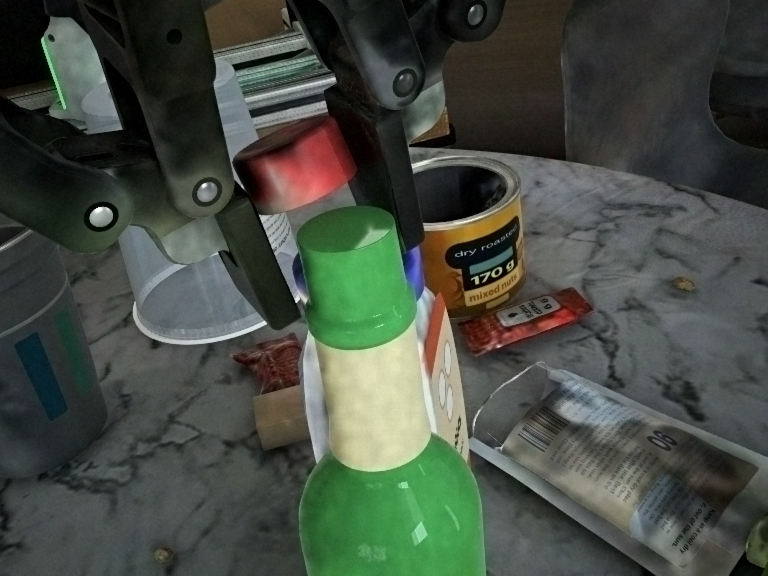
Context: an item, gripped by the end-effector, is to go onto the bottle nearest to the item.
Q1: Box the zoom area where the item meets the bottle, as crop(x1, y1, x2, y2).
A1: crop(190, 100, 490, 400)
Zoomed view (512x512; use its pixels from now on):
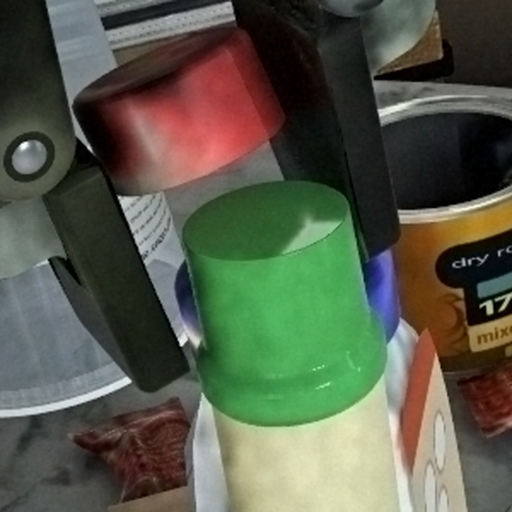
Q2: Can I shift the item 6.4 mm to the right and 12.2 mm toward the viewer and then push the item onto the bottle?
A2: No. Tilt the item's upper end 11° to the right and 10° toward the viewer, pivoting on its bottom. Then make that move, and push it straight on.
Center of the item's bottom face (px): [199, 153]
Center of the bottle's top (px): [264, 217]
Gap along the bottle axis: 5.0 mm
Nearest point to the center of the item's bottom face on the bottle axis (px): [257, 181]
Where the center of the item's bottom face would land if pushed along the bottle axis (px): [207, 187]
